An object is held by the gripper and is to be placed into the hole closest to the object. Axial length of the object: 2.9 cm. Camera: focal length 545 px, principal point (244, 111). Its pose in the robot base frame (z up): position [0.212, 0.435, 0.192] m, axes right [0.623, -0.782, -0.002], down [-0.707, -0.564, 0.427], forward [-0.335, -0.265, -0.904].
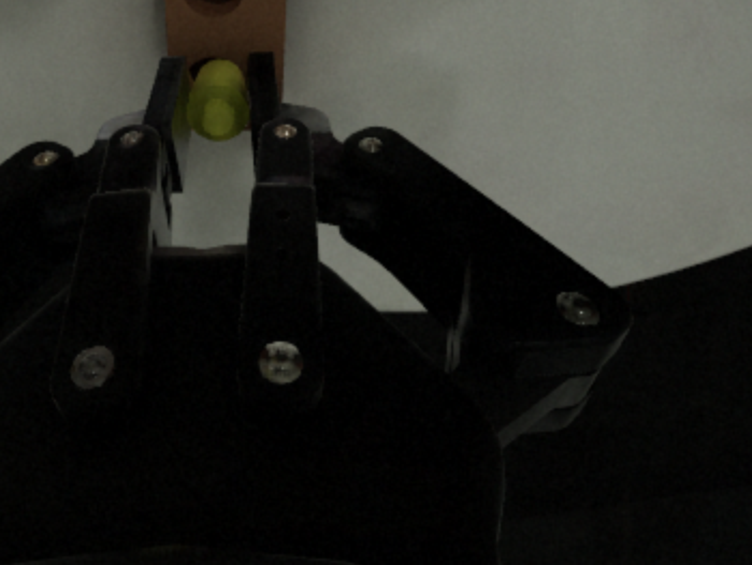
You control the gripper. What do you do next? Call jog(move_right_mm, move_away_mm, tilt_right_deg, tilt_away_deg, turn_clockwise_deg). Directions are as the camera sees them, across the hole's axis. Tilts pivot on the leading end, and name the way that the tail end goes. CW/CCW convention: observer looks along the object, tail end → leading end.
jog(-1.8, 2.9, -1, -1, 0)
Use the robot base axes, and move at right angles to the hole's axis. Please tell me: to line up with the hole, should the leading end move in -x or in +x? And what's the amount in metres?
0.0034 m -x
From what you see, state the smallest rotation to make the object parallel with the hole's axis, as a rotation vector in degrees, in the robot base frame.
[-1, 0, 0]
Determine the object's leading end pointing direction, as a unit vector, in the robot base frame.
[0.01, 0.02, -1.00]
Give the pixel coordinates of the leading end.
(220, 81)
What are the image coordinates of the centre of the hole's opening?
(214, 85)
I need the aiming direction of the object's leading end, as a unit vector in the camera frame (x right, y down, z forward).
[-0.01, -0.44, 0.90]
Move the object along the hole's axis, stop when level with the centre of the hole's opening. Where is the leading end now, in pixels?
(220, 78)
